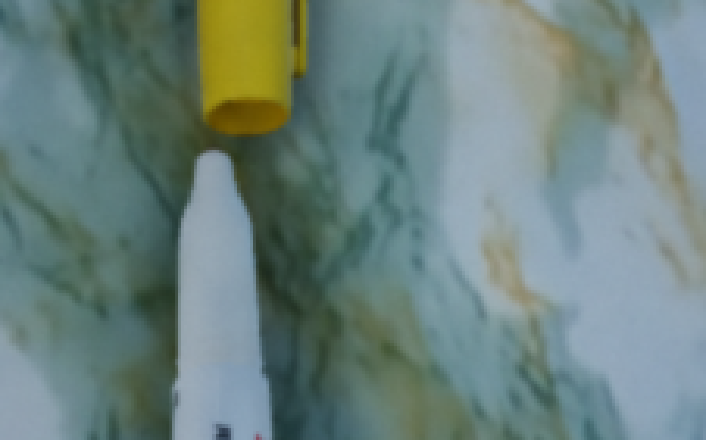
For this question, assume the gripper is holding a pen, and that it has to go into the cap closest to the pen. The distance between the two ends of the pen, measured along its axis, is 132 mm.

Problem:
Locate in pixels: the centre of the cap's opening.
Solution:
(247, 117)
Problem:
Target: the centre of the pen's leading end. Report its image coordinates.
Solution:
(213, 145)
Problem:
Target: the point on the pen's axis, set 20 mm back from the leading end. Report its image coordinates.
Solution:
(217, 285)
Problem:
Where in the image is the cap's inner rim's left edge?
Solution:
(208, 119)
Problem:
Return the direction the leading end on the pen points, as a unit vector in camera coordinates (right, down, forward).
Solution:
[-0.01, -0.87, 0.49]
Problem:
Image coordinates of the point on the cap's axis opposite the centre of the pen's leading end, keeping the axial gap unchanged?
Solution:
(248, 158)
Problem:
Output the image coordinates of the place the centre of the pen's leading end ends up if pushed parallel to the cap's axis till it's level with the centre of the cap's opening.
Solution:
(212, 103)
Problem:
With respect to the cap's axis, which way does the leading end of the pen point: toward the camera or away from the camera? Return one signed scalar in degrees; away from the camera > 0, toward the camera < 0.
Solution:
15
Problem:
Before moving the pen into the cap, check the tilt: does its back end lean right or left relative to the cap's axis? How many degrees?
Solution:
1° right
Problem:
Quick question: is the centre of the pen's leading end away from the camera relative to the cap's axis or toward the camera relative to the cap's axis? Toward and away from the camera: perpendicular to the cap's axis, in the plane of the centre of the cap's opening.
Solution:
toward
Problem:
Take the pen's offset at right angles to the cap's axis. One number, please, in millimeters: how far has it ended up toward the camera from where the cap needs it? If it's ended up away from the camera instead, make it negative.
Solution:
+4 mm
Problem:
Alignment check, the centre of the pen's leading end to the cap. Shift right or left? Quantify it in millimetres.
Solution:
4 mm right
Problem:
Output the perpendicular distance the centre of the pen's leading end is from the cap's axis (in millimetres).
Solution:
6
